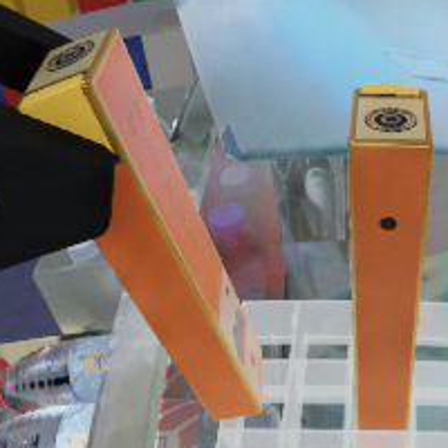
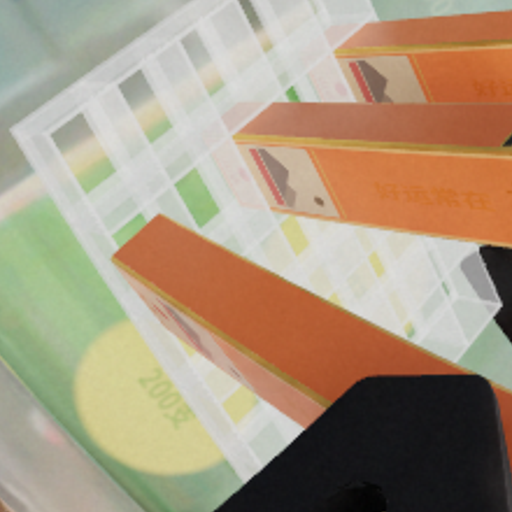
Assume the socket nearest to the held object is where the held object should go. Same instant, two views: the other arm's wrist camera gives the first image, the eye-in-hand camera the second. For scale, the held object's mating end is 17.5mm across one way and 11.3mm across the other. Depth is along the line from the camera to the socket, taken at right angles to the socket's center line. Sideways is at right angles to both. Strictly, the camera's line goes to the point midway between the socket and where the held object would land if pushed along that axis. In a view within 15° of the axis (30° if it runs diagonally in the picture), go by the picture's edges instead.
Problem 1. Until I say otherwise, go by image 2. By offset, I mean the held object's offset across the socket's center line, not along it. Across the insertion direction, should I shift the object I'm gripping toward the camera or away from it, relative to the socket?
I should shift it away from the camera.
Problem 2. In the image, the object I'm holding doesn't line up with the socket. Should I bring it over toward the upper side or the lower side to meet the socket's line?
upper
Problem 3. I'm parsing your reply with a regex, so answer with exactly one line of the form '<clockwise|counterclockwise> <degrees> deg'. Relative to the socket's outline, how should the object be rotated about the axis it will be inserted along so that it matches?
clockwise 7 deg
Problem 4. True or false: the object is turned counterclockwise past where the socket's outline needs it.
True
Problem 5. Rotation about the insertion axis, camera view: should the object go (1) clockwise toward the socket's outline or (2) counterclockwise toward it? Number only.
1
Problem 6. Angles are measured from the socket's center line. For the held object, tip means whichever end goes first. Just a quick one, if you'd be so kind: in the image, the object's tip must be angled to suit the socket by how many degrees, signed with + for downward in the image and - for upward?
+8°
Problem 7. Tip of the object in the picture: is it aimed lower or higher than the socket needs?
higher
